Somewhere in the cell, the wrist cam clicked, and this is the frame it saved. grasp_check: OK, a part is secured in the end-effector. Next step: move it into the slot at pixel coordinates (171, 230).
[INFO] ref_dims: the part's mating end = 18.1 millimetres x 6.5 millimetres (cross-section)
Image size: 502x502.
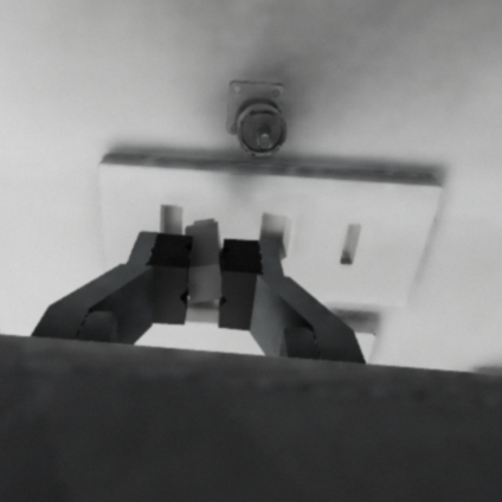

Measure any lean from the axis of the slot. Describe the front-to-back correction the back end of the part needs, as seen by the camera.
Leaning away from the camera

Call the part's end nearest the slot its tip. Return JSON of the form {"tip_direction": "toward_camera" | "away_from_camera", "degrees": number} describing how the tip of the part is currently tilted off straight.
{"tip_direction": "away_from_camera", "degrees": 12.8}

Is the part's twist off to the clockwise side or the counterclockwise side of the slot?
counterclockwise

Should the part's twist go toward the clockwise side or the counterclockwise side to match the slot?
clockwise

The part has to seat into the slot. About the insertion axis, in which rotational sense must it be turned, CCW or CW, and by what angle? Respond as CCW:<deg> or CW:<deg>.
CW:12.7

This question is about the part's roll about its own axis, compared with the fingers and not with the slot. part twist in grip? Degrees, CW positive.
-12.8°

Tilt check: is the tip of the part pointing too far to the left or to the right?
right

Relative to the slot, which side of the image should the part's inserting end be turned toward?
Left

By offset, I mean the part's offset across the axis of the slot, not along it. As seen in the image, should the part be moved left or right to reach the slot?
Left

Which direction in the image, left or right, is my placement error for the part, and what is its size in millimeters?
Right, 13.2 mm

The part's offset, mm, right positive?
13.2 mm

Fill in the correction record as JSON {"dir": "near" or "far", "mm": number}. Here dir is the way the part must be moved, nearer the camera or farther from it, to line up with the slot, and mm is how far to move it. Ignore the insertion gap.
{"dir": "far", "mm": 5.5}
